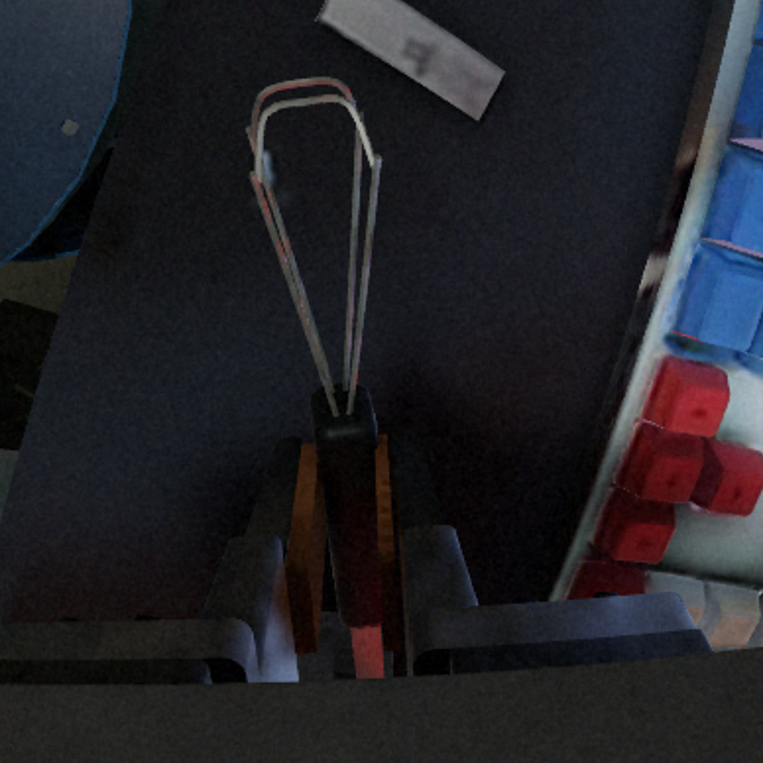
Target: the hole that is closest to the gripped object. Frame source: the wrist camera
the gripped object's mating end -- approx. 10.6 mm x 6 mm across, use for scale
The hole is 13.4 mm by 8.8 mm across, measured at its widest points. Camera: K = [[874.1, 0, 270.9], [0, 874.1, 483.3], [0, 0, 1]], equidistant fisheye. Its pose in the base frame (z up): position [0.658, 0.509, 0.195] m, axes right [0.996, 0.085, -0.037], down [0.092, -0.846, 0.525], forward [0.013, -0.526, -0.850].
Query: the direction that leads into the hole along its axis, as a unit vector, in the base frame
[0.00, -0.97, -0.24]
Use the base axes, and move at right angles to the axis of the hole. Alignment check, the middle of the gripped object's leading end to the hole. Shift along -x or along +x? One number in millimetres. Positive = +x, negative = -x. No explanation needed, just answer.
-3
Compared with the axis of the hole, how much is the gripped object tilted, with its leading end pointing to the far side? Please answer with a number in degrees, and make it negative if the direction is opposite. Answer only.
4
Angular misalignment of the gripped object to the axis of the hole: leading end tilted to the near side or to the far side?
Far side
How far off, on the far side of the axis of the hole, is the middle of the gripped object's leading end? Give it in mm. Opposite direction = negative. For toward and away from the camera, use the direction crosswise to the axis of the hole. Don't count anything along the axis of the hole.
-1
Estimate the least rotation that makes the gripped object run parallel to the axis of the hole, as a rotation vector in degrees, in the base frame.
[-1, 3, -12]
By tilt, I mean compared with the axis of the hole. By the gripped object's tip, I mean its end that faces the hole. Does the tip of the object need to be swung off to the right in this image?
No.
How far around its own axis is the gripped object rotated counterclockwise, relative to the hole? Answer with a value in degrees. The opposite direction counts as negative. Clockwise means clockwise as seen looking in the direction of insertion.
5
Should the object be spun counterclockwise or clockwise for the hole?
Clockwise
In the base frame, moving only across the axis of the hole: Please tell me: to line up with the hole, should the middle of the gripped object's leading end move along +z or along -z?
-z
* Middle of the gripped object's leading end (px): (368, 673)
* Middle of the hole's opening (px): (352, 672)
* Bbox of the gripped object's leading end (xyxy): [353, 652, 385, 695]
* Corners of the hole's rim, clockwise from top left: (333, 647), (370, 649), (372, 699), (333, 696)
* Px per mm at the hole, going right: 4.3
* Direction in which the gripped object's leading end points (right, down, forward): [0.14, 0.68, 0.72]
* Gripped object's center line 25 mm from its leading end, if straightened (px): (388, 609)
